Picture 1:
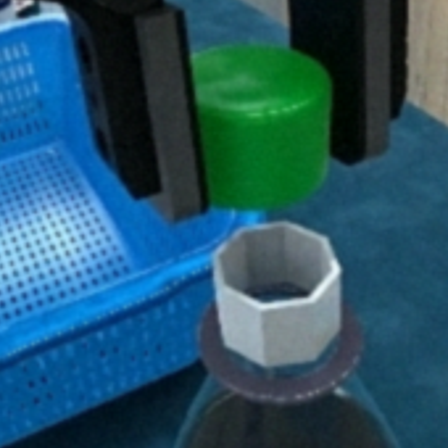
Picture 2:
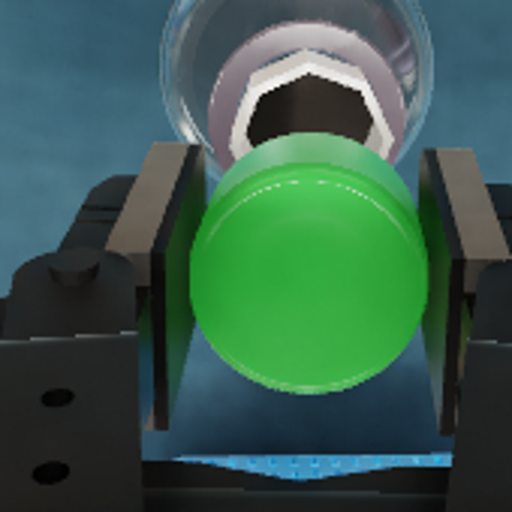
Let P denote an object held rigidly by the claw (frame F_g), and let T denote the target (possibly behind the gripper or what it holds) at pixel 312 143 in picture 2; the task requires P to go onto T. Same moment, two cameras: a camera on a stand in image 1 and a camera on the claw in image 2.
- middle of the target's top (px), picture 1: (274, 262)
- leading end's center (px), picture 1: (246, 163)
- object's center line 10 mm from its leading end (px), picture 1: (245, 118)
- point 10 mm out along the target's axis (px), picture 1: (271, 222)
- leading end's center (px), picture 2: (311, 238)
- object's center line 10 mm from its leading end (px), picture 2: (310, 261)
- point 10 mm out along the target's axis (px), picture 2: (314, 157)
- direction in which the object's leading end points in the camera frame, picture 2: [0.01, -0.18, 0.98]
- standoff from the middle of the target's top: 17.5 mm
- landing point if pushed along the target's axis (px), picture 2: (307, 205)
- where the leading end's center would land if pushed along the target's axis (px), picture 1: (251, 232)

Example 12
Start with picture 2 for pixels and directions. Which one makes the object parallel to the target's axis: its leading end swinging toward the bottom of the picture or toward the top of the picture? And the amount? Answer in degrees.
1° down

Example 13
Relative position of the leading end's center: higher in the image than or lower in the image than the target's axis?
lower

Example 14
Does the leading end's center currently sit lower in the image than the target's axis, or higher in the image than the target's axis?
lower

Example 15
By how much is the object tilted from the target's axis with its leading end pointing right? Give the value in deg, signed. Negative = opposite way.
4

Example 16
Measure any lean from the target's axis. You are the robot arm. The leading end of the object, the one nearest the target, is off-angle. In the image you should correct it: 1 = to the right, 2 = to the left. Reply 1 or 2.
2

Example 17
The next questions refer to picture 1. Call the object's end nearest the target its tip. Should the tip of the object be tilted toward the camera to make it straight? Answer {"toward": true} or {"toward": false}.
{"toward": false}
